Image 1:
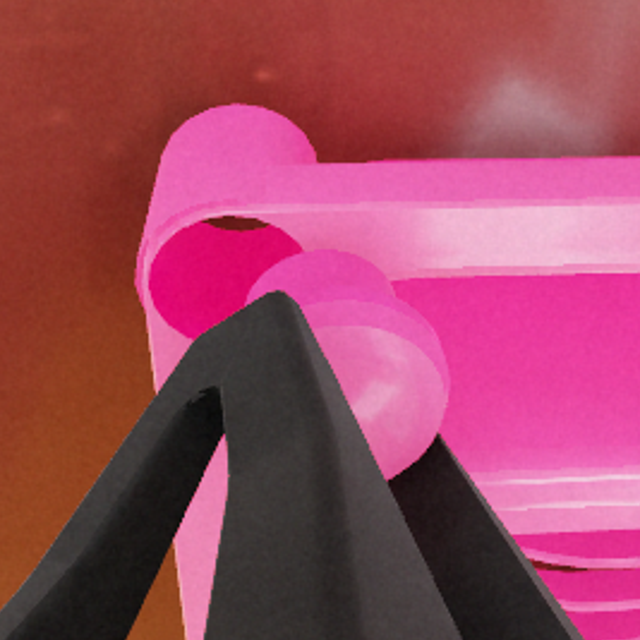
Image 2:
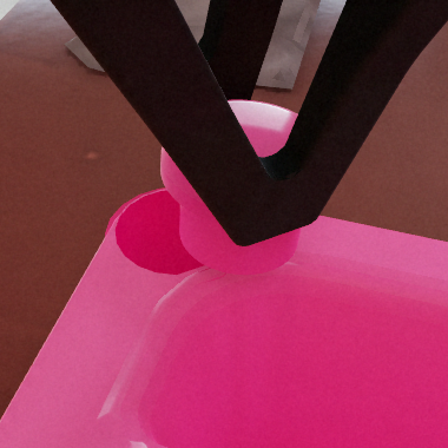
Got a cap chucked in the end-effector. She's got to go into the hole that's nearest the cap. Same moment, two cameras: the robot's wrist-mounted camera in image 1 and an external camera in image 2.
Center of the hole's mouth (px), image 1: [231, 284]
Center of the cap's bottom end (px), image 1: [320, 314]
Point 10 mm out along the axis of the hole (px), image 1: [228, 330]
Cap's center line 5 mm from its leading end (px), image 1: [324, 337]
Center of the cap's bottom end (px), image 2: [239, 233]
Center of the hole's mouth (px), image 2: [178, 230]
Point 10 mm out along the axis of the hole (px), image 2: [176, 190]
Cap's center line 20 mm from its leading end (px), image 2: [250, 144]
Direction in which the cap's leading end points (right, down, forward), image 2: [-0.12, 0.71, 0.69]
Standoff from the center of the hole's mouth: 4.7 mm
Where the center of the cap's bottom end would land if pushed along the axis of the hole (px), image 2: [238, 251]
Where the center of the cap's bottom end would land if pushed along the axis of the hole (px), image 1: [319, 293]
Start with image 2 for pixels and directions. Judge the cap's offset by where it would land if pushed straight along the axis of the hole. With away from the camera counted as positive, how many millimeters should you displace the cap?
5.9 mm
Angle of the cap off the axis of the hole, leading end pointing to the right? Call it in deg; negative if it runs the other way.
-4
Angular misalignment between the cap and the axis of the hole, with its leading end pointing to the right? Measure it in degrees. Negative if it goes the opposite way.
-4
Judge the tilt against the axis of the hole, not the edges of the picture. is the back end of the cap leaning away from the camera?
yes
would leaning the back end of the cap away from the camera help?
no
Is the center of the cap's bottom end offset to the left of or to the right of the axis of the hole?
Right
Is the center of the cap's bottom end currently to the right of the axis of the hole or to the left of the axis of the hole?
Right
